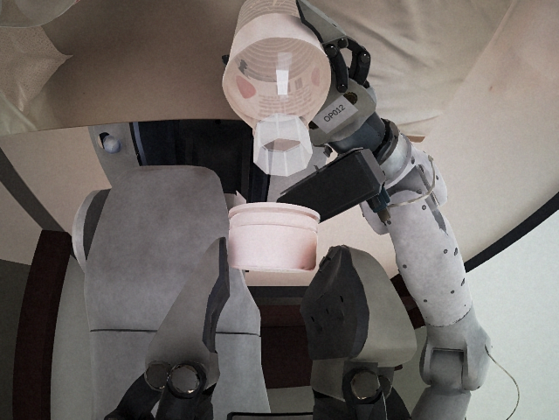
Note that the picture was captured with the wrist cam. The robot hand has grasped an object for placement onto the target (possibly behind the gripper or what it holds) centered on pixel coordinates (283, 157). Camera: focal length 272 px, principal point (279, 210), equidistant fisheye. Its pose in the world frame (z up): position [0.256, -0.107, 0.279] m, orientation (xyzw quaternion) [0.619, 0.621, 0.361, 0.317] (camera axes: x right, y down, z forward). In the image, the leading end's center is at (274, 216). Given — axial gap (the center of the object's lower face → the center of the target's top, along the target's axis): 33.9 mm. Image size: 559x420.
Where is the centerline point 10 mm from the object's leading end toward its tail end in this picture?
(273, 243)
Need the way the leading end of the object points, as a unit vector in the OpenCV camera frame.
[0.05, -0.96, 0.28]
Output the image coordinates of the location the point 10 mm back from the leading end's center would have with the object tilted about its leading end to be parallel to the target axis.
(275, 240)
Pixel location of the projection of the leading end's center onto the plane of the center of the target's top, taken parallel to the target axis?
(271, 150)
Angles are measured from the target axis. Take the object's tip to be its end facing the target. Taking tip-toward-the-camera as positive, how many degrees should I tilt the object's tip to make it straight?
-16 degrees
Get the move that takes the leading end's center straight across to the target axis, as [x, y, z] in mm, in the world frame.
[4.5, 5.4, 0.0]
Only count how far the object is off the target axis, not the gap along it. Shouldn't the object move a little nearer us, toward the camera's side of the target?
No
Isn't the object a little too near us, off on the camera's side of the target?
Yes
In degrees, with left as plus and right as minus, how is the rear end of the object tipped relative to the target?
+6°
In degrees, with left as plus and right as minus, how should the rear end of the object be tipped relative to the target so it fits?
-6°
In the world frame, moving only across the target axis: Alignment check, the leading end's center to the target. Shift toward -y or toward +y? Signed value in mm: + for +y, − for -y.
5.4
